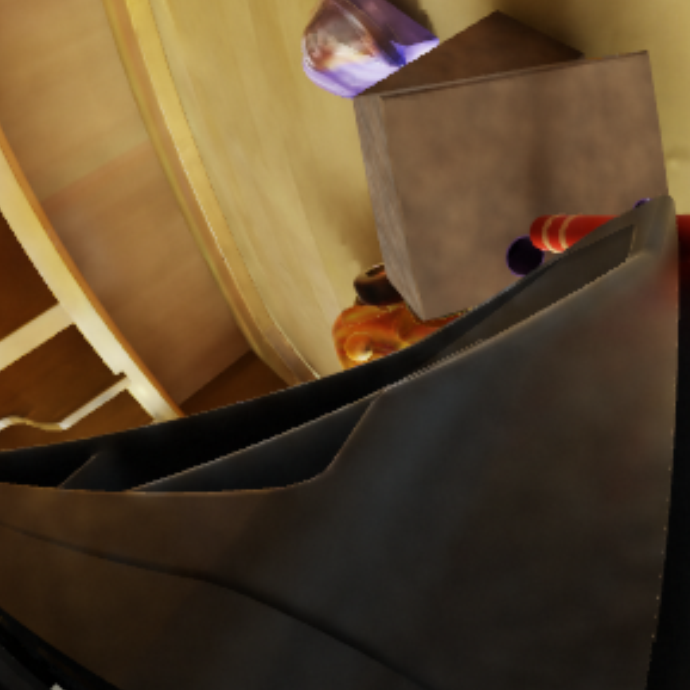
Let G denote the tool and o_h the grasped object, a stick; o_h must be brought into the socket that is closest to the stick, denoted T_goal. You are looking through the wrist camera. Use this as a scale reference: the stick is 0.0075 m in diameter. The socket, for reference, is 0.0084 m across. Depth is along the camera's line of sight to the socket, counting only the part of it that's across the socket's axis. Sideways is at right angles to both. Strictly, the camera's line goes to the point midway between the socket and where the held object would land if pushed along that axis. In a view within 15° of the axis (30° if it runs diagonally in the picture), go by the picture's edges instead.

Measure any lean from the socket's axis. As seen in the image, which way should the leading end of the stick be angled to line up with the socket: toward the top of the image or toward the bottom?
top

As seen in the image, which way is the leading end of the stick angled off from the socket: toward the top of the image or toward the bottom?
bottom

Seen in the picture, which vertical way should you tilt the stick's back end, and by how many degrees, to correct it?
Down, 9°

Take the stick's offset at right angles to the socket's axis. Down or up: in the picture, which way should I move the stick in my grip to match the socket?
down
